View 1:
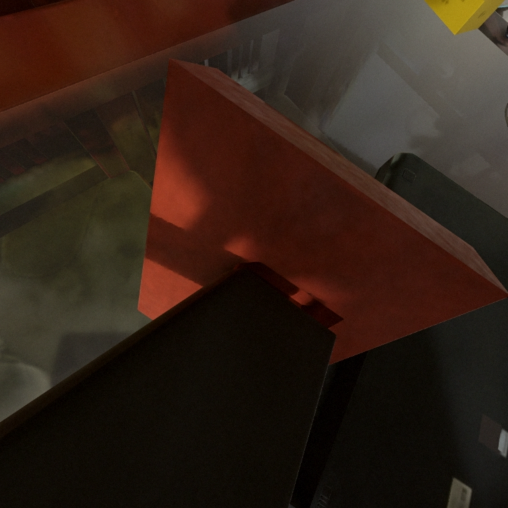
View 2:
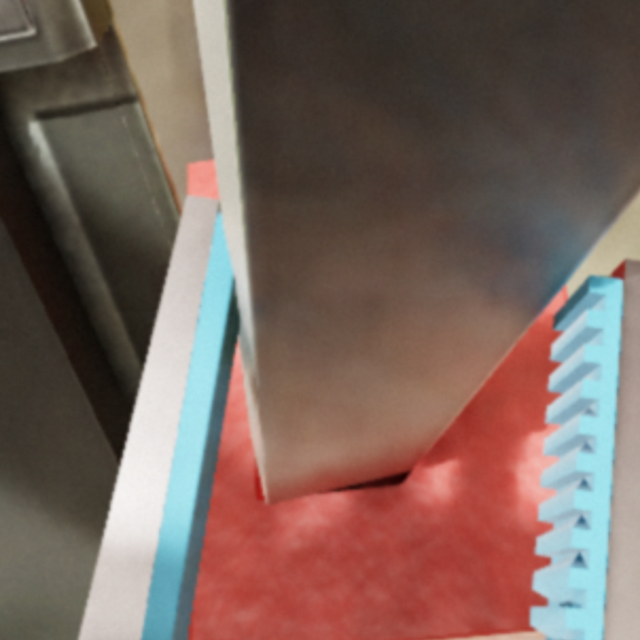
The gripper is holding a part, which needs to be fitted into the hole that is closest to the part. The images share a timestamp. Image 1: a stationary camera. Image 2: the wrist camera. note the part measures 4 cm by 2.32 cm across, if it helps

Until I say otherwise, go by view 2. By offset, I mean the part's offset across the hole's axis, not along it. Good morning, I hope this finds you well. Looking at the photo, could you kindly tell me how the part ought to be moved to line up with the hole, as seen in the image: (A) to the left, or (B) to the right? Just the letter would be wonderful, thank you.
A
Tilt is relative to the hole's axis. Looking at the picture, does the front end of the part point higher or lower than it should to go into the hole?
higher
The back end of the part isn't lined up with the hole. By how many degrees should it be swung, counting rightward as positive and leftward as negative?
-14°
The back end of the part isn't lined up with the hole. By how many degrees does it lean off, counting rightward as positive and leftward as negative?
+14°
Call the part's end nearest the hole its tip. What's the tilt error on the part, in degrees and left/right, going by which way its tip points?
14° left
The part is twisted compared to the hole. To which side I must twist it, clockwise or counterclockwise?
Clockwise
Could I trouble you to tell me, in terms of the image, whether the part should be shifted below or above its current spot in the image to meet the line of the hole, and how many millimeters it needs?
Above, 1.3 mm
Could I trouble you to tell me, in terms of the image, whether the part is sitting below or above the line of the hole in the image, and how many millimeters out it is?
Below, 1.3 mm
